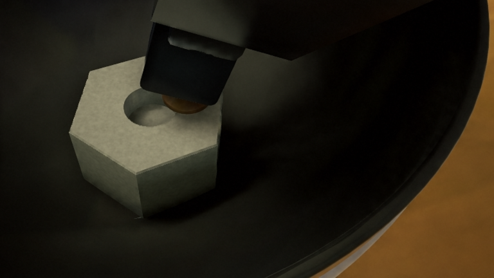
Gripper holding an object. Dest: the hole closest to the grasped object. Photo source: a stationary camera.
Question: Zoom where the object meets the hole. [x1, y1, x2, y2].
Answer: [60, 0, 270, 210]
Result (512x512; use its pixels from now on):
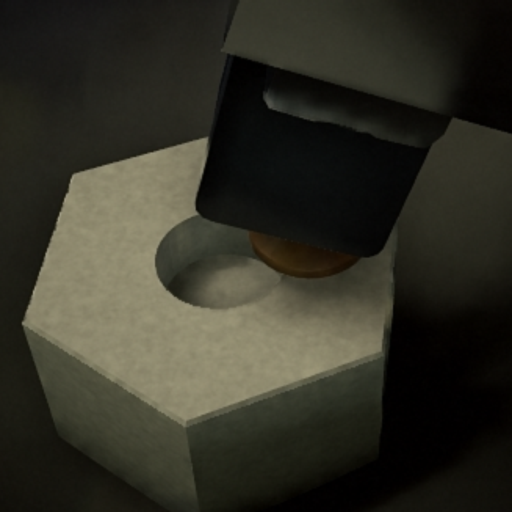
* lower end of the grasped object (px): (310, 234)
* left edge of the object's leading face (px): (248, 236)
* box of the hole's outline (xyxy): [155, 210, 286, 308]
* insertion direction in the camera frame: [-0.09, 0.61, 0.79]
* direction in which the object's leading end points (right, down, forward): [-0.09, 0.61, 0.79]
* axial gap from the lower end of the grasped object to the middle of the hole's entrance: 2 mm
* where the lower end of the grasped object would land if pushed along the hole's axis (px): (310, 244)
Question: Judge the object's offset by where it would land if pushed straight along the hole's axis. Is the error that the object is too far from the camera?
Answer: Yes
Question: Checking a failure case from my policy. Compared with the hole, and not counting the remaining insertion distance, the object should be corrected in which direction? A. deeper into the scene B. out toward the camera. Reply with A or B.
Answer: B
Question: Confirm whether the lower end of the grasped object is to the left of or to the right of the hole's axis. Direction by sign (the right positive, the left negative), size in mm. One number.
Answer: +11
